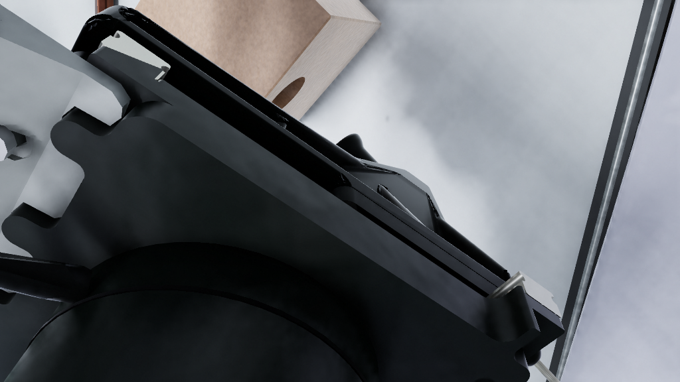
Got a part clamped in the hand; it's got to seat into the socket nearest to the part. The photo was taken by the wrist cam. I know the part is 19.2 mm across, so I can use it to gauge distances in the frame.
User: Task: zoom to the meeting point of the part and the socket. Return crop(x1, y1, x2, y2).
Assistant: crop(230, 10, 400, 180)
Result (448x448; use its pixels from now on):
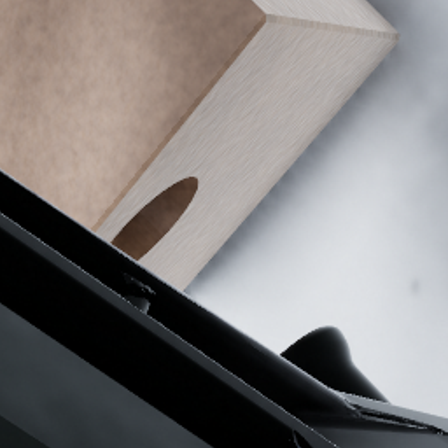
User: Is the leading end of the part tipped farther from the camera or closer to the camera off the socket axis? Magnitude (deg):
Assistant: Farther, 4°
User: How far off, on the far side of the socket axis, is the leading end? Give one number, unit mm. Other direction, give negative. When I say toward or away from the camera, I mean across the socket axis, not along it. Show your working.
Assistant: Leading end at (277, 368), socket at (146, 230)
Gap along the axis ≈ 27.3 mm
Pushed straight in, it lands at (137, 225)
Its miss has a component of 10.0 px closer to the camera
Scale that way ≈ 1.8 px/mm
Offset = 10.0 / 1.8 = 5.6 mm
Answer: -5.6
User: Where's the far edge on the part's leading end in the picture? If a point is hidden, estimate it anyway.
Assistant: (286, 377)
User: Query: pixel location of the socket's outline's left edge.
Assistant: (94, 282)
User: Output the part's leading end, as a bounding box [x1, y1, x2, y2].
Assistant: [225, 318, 329, 417]
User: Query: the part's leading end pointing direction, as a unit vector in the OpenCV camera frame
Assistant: [-0.68, -0.72, 0.13]
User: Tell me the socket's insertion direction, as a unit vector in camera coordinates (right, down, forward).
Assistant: [-0.70, -0.71, 0.05]
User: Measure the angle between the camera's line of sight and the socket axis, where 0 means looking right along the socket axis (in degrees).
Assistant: 76°
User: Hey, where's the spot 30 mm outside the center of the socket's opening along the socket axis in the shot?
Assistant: (296, 383)
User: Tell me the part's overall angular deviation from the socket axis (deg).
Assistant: 5°
